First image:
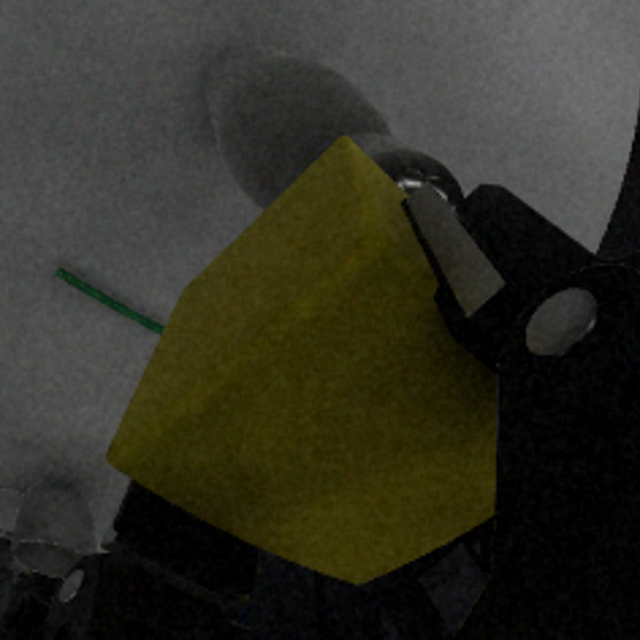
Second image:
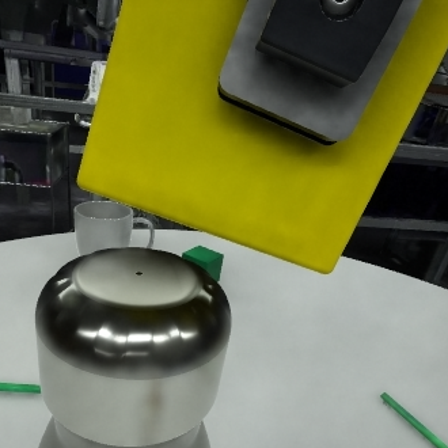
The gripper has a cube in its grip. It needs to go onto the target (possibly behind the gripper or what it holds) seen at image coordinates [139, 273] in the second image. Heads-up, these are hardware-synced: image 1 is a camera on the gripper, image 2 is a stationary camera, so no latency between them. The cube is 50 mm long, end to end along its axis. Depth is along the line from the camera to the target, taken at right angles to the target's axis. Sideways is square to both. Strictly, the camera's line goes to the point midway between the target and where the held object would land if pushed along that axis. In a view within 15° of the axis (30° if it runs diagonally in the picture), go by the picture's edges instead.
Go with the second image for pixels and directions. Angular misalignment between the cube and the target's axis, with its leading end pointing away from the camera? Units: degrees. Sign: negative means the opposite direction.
-8

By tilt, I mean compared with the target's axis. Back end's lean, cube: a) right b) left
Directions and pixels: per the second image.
a

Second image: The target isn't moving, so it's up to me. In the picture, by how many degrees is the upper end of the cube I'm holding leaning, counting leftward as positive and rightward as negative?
-13°

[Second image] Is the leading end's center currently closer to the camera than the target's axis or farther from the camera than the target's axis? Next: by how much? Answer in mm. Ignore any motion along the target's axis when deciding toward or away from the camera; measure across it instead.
Farther, 16.0 mm

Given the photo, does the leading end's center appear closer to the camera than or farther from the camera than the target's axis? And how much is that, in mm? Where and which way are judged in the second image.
Farther, 16.0 mm

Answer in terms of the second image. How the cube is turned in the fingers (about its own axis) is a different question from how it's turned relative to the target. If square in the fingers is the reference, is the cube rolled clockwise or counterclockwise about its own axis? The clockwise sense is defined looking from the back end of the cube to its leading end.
Counterclockwise
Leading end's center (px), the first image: (342, 291)
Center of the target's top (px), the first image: (407, 245)
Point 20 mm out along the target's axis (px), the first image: (449, 285)
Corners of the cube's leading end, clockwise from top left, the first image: (181, 289), (343, 130), (497, 281), (341, 409)
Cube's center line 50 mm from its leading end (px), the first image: (366, 477)
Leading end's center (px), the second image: (201, 211)
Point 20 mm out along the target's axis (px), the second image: (146, 180)
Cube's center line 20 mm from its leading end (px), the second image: (233, 127)
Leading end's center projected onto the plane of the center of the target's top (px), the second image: (196, 250)
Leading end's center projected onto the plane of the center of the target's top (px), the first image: (328, 269)
